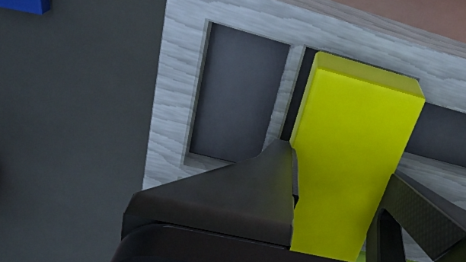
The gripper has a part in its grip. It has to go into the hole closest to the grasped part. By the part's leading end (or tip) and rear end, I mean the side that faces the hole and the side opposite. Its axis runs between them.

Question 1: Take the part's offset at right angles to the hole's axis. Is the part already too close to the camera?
Yes

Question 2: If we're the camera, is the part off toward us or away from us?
toward us

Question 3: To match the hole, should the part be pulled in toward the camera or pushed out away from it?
Pushed out

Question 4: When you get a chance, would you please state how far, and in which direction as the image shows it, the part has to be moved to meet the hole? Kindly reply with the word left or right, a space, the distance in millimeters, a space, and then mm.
left 2 mm
